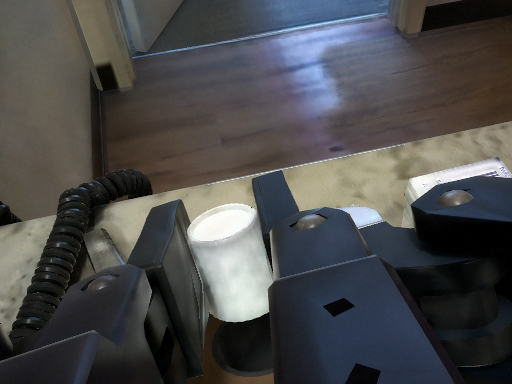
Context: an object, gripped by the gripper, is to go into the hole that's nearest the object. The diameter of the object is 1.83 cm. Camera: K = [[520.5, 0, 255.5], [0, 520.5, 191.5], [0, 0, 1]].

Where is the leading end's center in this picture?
(247, 295)
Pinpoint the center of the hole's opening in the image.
(261, 335)
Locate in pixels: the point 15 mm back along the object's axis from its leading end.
(227, 239)
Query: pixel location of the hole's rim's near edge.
(273, 368)
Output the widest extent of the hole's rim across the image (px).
92 px
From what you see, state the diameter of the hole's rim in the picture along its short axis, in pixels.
64 px
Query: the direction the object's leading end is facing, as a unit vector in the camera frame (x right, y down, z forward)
[0.27, 0.85, 0.45]
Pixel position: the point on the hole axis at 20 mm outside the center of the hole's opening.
(235, 265)
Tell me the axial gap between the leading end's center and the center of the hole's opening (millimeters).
8 mm
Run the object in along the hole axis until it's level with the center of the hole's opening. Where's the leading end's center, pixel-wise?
(257, 320)
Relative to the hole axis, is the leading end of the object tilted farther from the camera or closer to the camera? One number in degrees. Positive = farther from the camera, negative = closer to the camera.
-2
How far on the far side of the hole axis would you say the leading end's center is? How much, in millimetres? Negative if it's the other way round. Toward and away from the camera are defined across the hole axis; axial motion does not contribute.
5
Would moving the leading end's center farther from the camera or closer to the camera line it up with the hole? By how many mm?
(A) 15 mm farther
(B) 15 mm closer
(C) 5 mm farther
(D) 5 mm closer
D
